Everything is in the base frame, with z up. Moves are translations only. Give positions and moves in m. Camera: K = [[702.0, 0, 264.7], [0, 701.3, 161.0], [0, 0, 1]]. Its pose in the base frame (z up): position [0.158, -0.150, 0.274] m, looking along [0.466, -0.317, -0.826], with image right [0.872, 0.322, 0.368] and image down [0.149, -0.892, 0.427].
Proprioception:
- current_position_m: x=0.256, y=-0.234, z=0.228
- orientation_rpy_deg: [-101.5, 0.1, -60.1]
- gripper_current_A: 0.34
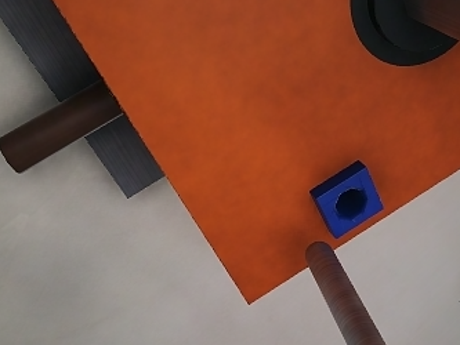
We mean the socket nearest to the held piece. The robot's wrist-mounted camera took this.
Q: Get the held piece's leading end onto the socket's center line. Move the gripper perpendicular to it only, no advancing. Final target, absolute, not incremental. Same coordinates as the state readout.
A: x=0.266, y=-0.222, z=0.228
